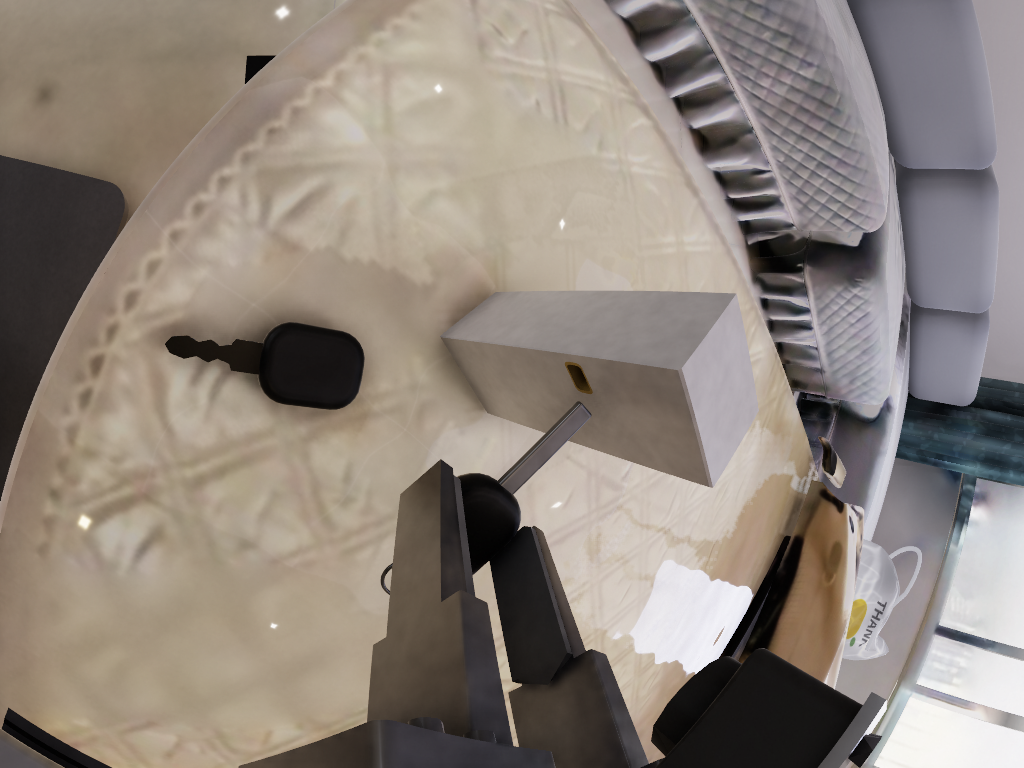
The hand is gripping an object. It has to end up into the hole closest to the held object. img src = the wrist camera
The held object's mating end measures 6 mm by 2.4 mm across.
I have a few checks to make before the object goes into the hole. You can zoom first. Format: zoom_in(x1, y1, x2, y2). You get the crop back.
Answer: zoom_in(490, 340, 650, 500)
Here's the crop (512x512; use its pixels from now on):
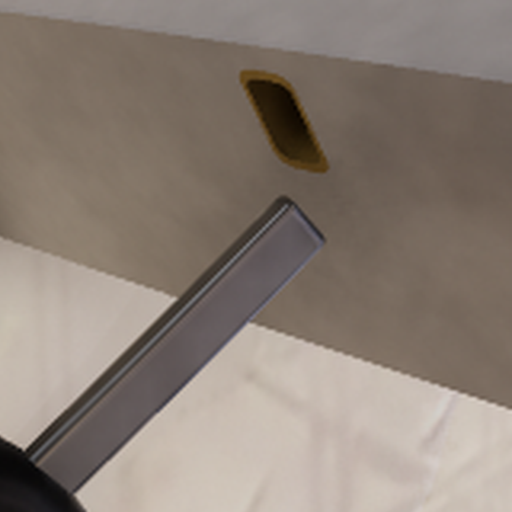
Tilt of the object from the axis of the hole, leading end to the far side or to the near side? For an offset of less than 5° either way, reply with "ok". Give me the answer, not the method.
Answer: Near side
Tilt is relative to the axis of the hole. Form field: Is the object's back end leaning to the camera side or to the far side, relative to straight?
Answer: The back end leans 22° to the far side.
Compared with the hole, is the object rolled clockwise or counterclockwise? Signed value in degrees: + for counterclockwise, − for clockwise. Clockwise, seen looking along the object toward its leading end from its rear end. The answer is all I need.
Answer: 3
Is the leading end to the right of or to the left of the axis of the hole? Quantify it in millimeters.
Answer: 6.8 mm right
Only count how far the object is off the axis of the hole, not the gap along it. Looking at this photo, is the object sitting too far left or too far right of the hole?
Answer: It's sitting too far right.
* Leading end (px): [306, 216]
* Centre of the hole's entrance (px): [283, 121]
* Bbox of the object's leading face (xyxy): [282, 191, 329, 240]
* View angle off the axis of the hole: 60°
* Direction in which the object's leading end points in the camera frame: [0.71, -0.71, 0.03]
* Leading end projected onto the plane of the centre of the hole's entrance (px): [343, 175]
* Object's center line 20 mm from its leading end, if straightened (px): [149, 383]
